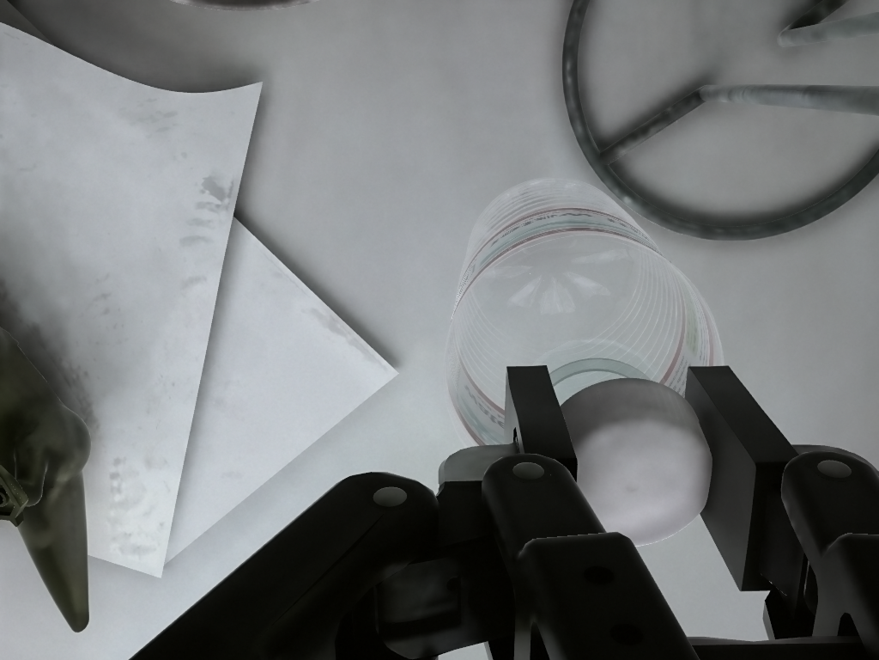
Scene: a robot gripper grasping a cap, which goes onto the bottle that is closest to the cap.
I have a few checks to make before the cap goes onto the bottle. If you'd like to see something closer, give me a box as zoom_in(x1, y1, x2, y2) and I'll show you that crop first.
zoom_in(450, 260, 800, 610)
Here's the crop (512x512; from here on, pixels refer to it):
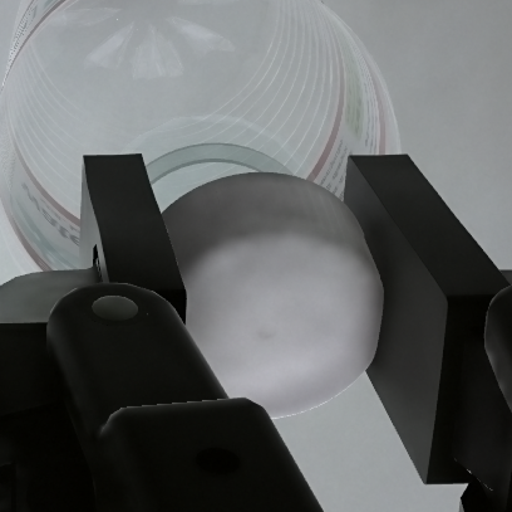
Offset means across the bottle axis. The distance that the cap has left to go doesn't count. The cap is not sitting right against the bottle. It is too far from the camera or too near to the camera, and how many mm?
Too near to the camera, by 2.1 mm.
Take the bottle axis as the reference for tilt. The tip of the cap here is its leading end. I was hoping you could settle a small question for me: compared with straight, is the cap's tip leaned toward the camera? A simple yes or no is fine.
Yes
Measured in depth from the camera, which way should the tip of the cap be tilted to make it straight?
Away from the camera
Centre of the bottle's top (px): (213, 251)
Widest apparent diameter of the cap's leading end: 236 px
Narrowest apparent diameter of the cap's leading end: 190 px
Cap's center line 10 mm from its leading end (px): (266, 325)
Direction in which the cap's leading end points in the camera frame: [-0.01, -0.47, 0.88]
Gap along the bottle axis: 0.0145 m
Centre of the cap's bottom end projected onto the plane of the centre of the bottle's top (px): (236, 229)
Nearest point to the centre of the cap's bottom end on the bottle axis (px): (225, 296)
